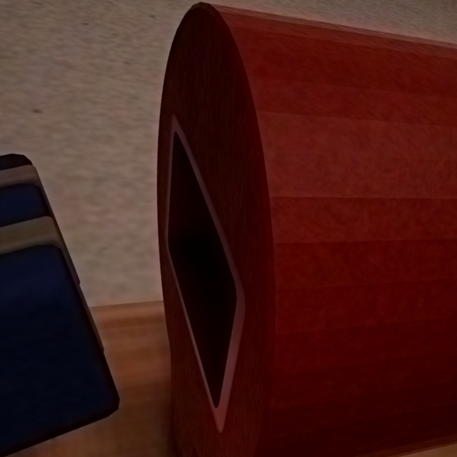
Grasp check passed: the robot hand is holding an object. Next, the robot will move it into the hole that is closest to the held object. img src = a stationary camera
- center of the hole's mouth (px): x=194, y=260
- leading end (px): x=73, y=267
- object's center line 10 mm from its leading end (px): x=19, y=283
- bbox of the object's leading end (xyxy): [26, 142, 128, 413]
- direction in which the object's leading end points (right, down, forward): [0.87, -0.33, 0.37]
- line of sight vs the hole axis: 78 degrees
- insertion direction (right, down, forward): [0.89, -0.08, 0.44]
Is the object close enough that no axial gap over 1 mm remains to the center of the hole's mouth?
no
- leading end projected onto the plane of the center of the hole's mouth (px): x=194, y=263
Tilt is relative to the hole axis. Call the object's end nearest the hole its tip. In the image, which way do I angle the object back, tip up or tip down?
Tip down
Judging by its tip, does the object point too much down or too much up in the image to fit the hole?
up
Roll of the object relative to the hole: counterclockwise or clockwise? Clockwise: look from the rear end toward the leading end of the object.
counterclockwise
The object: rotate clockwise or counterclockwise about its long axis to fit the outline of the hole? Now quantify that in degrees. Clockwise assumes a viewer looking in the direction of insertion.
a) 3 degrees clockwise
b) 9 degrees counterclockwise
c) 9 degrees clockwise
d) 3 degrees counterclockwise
c
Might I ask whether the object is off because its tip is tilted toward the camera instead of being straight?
Yes
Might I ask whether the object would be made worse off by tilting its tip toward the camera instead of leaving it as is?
Yes
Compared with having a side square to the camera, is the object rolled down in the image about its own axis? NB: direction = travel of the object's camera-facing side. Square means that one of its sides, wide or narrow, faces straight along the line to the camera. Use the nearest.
yes
